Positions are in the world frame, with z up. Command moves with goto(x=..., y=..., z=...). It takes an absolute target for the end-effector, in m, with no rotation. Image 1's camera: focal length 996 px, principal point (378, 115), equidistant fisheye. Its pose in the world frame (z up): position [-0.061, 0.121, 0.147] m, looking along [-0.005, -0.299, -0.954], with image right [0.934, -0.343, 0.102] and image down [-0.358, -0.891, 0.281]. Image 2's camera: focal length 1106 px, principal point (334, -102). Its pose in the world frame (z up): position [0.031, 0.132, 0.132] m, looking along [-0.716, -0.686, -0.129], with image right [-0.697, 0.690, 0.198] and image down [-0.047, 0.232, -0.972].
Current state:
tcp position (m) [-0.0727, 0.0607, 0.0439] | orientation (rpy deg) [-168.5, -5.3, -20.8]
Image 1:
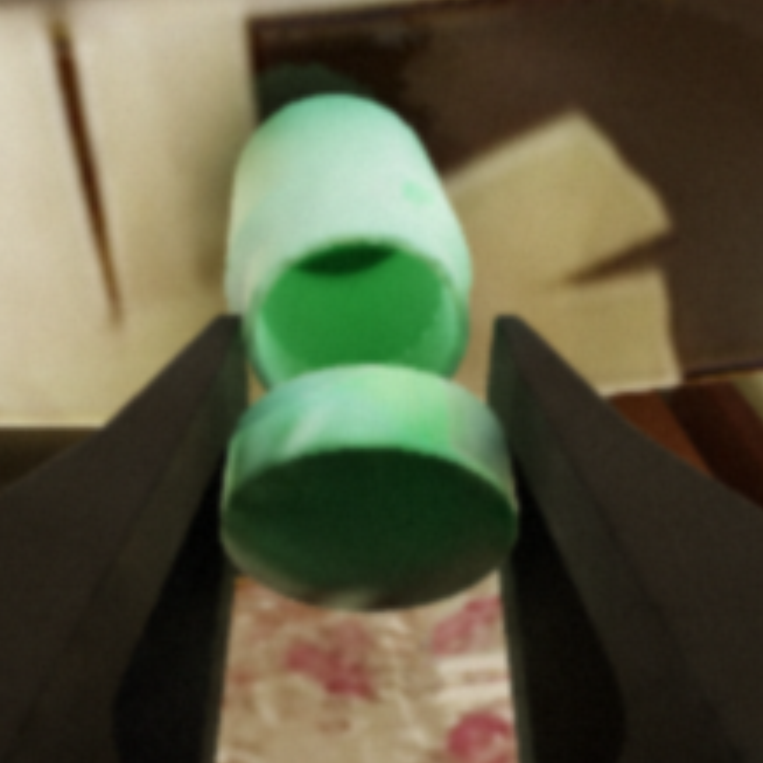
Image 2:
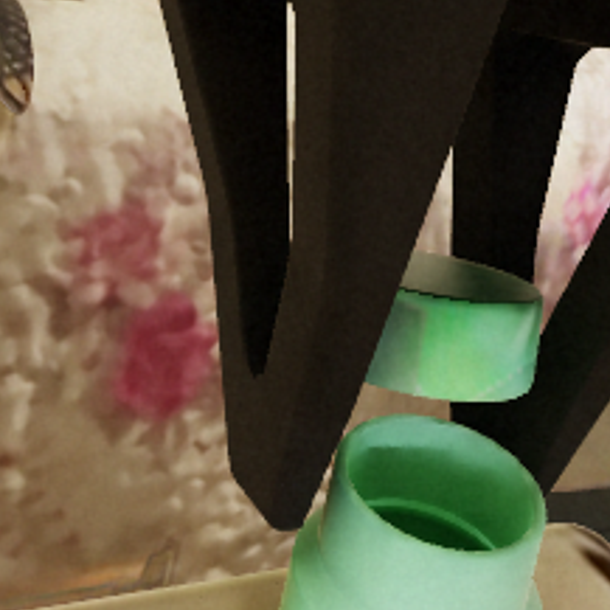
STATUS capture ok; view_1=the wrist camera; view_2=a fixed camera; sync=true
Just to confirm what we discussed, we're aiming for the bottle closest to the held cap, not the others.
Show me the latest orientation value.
[-168.5, -5.3, -20.8]
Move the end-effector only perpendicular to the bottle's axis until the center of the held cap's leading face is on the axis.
goto(x=-0.0694, y=0.0705, z=0.0439)
